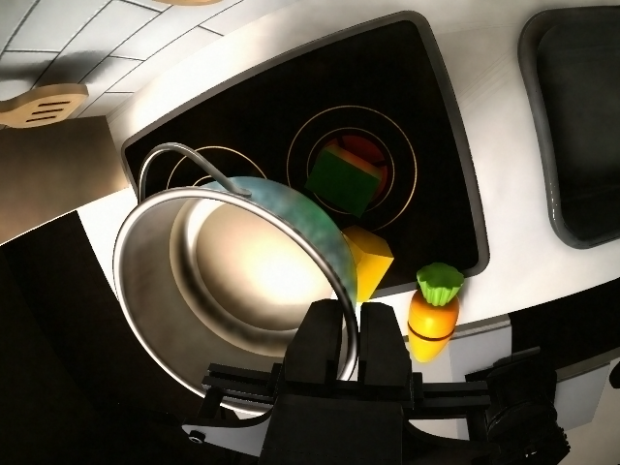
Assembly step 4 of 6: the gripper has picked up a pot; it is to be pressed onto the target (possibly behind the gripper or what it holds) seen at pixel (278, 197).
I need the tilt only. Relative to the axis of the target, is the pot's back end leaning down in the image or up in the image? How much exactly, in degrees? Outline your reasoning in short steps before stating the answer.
Leading end at (260, 270)
50 mm back along its center line: (218, 323)
If it were straight, that would be at (217, 321)
The difference has a component of 2.1 px down in the image
At about 1.86 px/mm, that's 2.1 / 1.86 = 1.1 mm
Its back end leans asin(1.1 / 50) = 1° that way, so its leading end points up in the image
=> 1 deg down

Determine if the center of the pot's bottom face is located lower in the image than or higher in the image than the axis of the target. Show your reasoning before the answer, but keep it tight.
Leading end at (260, 270), target at (278, 197)
Gap along the axis ≈ 69.9 mm
Pushed straight on, it lands at (295, 228)
Its miss has a component of 30.3 px down in the image
Scale that way ≈ 1.29 px/mm
Offset = 30.3 / 1.29 = 23.5 mm
=> Lower

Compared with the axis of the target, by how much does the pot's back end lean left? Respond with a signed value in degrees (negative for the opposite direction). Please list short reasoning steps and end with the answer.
Leading end at (260, 270)
50 mm back along its center line: (218, 323)
If it were straight, that would be at (217, 321)
The difference has a component of 0.2 px right
At about 2.03 px/mm, that's 0.2 / 2.03 = 0.1 mm
Its back end leans asin(0.1 / 50) = 0° that way
=> 0

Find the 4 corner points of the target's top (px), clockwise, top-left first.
(122, 149), (412, 16), (480, 266), (197, 319)

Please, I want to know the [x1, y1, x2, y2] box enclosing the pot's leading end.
[187, 184, 347, 338]

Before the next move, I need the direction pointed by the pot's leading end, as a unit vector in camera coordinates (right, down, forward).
[0.24, -0.36, 0.90]

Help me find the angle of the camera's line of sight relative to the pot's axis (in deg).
37

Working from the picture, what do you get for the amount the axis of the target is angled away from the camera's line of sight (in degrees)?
24

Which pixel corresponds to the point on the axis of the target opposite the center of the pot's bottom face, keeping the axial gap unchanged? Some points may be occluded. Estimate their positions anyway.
(235, 228)
